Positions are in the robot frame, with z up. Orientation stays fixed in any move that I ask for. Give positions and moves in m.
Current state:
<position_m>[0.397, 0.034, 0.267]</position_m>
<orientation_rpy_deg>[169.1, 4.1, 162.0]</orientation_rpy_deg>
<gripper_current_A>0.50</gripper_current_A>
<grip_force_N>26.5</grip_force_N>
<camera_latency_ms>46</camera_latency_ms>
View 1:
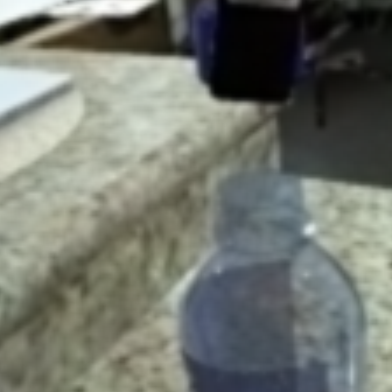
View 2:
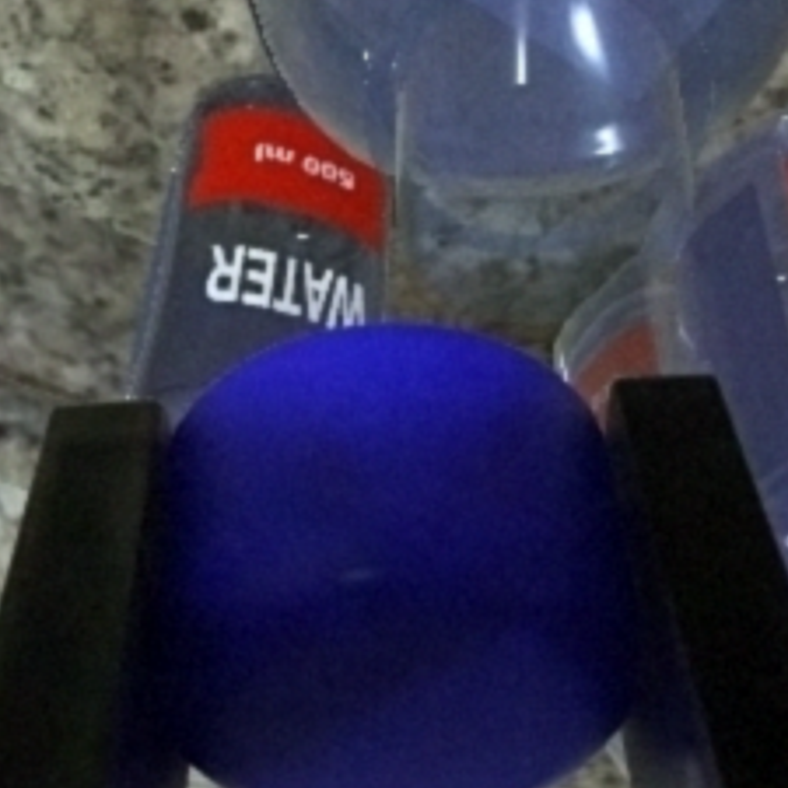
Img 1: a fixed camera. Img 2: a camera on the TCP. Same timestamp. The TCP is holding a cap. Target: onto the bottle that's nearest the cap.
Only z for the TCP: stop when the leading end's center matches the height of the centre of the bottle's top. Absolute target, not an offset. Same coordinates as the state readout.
[0.397, 0.034, 0.237]
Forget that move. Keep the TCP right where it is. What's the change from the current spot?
[0.000, 0.000, 0.000]
